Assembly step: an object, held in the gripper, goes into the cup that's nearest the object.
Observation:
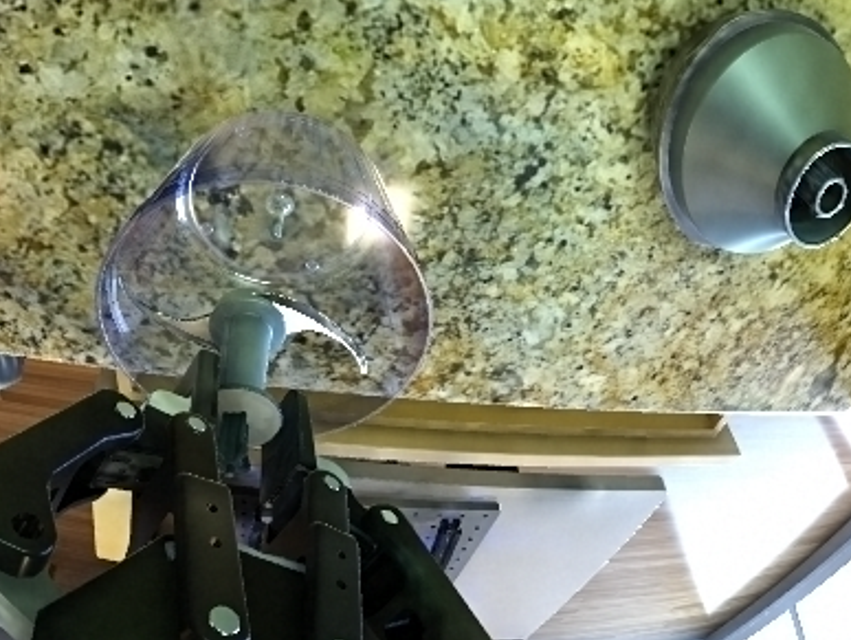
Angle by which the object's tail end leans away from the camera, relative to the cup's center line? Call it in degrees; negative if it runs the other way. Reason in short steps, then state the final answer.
Leading end at (248, 314)
50 mm back along its center line: (239, 405)
If it were straight, that would be at (230, 415)
The difference has a component of 10.4 px nearer to the camera
At about 1.99 px/mm, that's 10.4 / 1.99 = 5.2 mm
Its tail end leans asin(5.2 / 50) = 6° that way, so its leading end points further from the camera
Final answer: -6
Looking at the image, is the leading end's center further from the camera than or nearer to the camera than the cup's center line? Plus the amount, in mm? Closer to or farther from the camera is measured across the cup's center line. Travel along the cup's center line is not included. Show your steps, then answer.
Leading end at (248, 314), cup at (260, 331)
Gap along the axis ≈ 1.8 mm
Pushed straight in, it lands at (249, 311)
Its miss has a component of 17.6 px nearer to the camera
Scale that way ≈ 1.92 px/mm
Offset = 17.6 / 1.92 = 9.2 mm
Final answer: 9.2 mm nearer
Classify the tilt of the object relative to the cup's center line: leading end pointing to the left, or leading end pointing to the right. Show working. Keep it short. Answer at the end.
Leading end at (248, 314)
50 mm back along its center line: (239, 405)
If it were straight, that would be at (230, 415)
The difference has a component of 7.5 px to the right
At about 3.13 px/mm, that's 7.5 / 3.13 = 2.4 mm
Its tail end leans asin(2.4 / 50) = 3° that way, so its leading end points to the left
Final answer: left
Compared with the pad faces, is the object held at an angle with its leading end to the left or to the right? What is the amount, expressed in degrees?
1° left
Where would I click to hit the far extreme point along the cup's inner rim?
(242, 432)
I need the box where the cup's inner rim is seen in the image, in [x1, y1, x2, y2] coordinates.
[100, 183, 426, 434]
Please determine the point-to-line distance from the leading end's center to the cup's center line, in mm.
10.7
